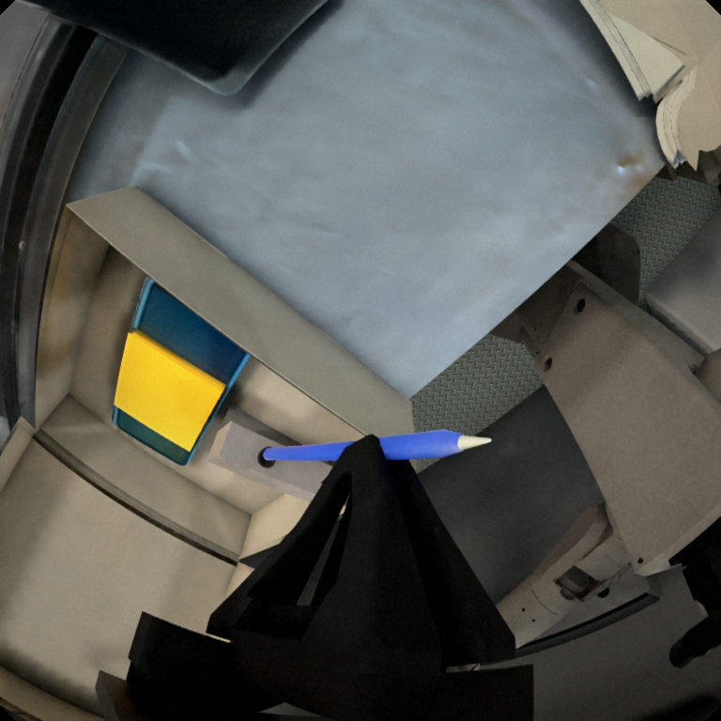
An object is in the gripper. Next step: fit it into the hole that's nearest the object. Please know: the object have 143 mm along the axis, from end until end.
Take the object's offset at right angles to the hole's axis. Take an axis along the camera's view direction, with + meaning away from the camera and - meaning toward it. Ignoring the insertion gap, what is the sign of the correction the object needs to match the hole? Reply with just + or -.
+
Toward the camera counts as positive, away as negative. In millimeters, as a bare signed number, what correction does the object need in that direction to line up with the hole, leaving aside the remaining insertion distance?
-3.8
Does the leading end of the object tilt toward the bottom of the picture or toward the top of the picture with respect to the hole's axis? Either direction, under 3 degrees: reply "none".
Up
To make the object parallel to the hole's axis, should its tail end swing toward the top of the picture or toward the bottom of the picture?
Up
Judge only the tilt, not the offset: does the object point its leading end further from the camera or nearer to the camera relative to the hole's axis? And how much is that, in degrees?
1 degree further
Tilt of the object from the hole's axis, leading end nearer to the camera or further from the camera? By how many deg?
1 degree further
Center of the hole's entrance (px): (267, 456)
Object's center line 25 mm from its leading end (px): (285, 453)
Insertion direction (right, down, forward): [-0.58, 0.35, 0.73]
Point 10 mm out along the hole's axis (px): (273, 454)
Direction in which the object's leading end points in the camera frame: [-0.61, 0.24, 0.76]
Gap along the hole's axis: 10.3 mm
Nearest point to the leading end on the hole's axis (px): (273, 454)
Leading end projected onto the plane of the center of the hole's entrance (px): (261, 455)
